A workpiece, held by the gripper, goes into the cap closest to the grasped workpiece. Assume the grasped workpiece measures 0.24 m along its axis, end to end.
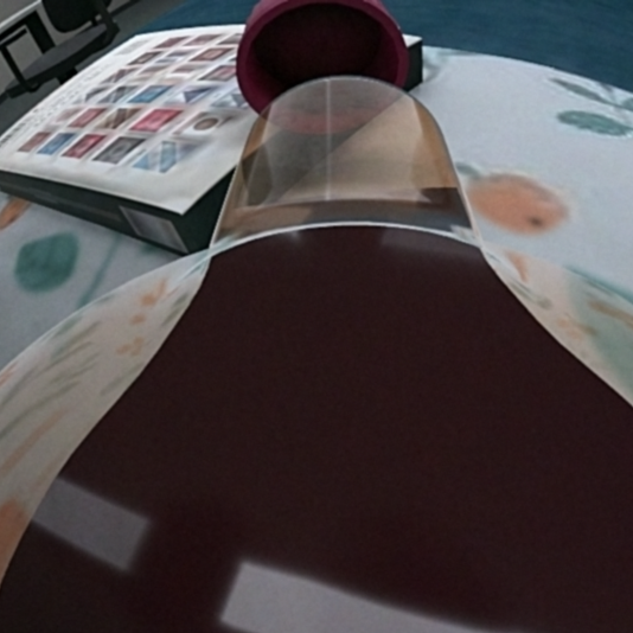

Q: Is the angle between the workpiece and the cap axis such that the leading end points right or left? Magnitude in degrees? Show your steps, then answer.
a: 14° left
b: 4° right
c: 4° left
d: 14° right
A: Leading end at (345, 166)
50 mm back along its center line: (361, 617)
If it were straight, that would be at (412, 612)
The difference has a component of 47.0 px left
At about 14.2 px/mm, that's 47.0 / 14.2 = 3.3 mm
Its tail end leans asin(3.3 / 50) = 4° that way, so its leading end points right
Answer: b
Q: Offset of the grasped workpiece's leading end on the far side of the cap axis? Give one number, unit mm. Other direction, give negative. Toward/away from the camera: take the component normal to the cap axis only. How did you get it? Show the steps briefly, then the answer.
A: Leading end at (345, 166), cap at (322, 67)
Gap along the axis ≈ 34.2 mm
Pushed straight in, it lands at (324, 67)
Its miss has a component of 0.2 px to the near side
Scale that way ≈ 4.63 px/mm
Offset = 0.2 / 4.63 = 0.0 mm
Answer: 0.0
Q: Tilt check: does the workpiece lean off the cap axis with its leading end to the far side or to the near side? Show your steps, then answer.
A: If it were straight, the workpiece would be seen about 36° from end-on
It's seen about 30° from end-on
Its tail end leans 36 - 30 = 6° to the near side, so its leading end points to the far side
Answer: Far side
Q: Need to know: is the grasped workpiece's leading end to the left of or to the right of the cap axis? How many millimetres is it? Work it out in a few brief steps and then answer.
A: Leading end at (345, 166), cap at (322, 67)
Gap along the axis ≈ 34.2 mm
Pushed straight in, it lands at (324, 67)
Its miss has a component of 2.0 px right
Scale that way ≈ 5.69 px/mm
Offset = 2.0 / 5.69 = 0.4 mm
Answer: 0.4 mm right
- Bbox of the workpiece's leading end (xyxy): [242, 75, 447, 240]
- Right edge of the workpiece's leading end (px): (447, 158)
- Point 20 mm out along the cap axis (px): (332, 115)
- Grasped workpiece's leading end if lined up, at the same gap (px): (342, 167)
